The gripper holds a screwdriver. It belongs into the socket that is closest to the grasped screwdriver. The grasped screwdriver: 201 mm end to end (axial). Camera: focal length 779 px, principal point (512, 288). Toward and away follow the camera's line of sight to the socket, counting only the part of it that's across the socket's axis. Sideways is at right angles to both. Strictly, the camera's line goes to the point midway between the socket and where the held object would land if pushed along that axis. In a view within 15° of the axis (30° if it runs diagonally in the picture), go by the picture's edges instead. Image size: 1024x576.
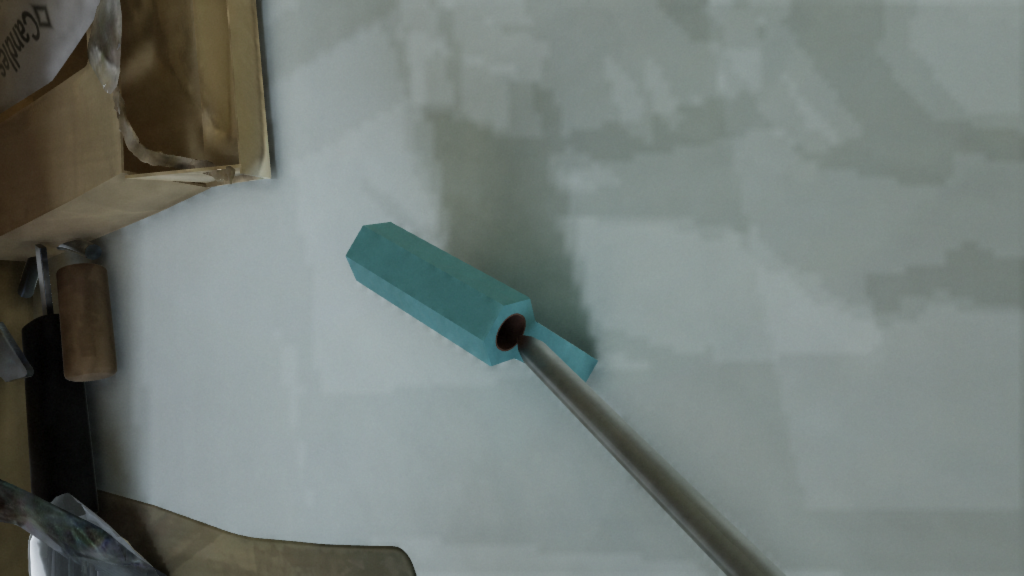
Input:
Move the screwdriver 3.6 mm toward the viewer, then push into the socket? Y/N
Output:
No. Swing the screwdriver's tail end 9 degrees toward the top of the picture and 20 degrees away from the viewer, pivoting on its leading end. Then make that move, and push it straight in.
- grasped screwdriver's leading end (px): (519, 338)
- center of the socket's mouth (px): (510, 332)
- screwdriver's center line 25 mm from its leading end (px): (572, 392)
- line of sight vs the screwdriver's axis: 38 degrees
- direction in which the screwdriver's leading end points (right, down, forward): [-0.42, -0.39, 0.82]
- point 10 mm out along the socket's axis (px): (544, 352)

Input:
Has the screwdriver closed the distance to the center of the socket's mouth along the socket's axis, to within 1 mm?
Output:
yes
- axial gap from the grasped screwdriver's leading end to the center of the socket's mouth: 0.5 mm
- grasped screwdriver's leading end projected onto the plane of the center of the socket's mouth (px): (518, 337)
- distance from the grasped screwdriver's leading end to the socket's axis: 3.6 mm
